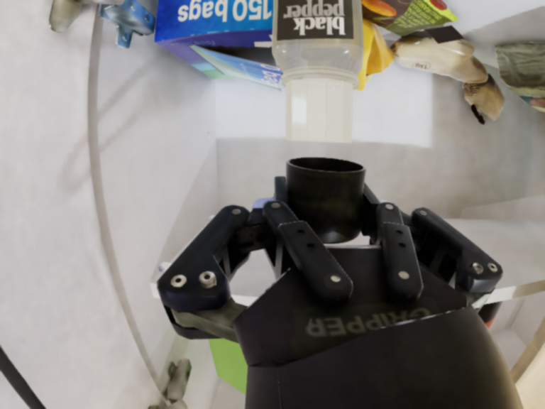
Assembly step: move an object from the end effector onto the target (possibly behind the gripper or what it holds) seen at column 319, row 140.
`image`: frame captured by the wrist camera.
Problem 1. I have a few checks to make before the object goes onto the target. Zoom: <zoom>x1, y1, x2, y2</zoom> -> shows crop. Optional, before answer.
<zoom>240, 100, 410, 270</zoom>
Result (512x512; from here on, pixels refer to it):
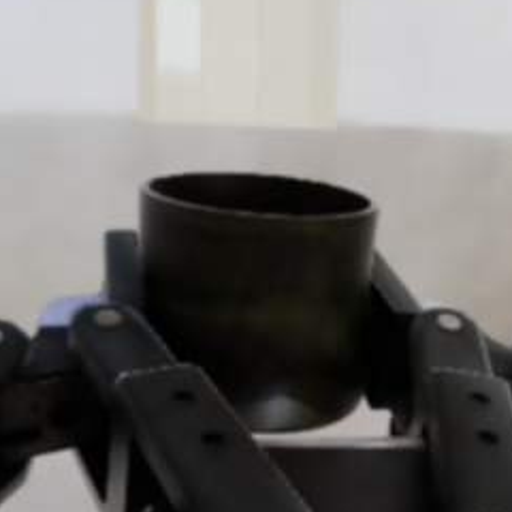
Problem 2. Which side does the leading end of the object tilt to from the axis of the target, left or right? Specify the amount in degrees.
1° right
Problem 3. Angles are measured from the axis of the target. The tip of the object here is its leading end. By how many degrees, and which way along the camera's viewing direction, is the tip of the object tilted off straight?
3° toward the camera
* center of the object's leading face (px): (260, 190)
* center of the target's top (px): (238, 122)
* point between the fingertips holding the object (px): (235, 267)
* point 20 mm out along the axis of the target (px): (234, 217)
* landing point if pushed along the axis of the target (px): (262, 126)
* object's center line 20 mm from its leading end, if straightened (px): (255, 292)
